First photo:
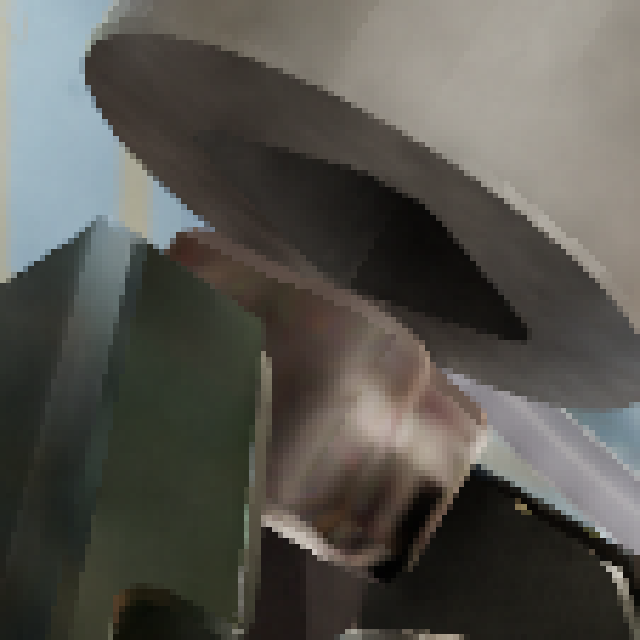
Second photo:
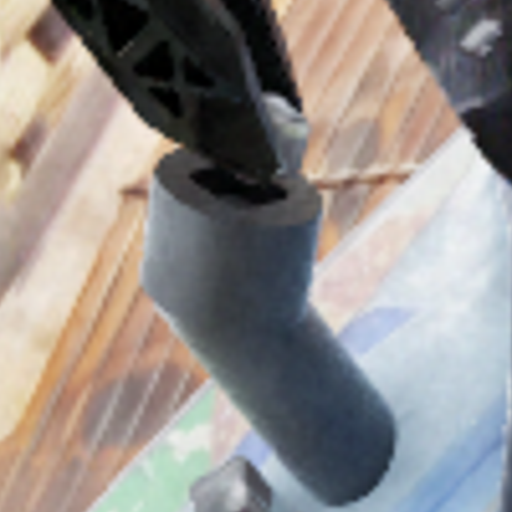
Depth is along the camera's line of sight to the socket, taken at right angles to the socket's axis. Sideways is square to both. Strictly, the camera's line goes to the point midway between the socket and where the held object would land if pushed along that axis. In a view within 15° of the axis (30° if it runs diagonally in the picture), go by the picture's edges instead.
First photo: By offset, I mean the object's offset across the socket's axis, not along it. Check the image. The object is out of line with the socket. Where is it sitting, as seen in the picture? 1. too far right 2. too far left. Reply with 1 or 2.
1

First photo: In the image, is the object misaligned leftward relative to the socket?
No

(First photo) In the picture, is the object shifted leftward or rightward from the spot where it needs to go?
It's shifted rightward.

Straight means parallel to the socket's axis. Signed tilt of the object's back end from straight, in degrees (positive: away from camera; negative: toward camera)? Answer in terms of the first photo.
+4°

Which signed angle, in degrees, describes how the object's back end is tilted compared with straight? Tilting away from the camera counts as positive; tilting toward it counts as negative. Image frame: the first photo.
+4°

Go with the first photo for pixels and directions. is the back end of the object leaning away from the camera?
yes

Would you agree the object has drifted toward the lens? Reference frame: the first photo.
No

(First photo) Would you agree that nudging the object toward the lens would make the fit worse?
No

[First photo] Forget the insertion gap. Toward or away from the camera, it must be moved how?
Toward the camera
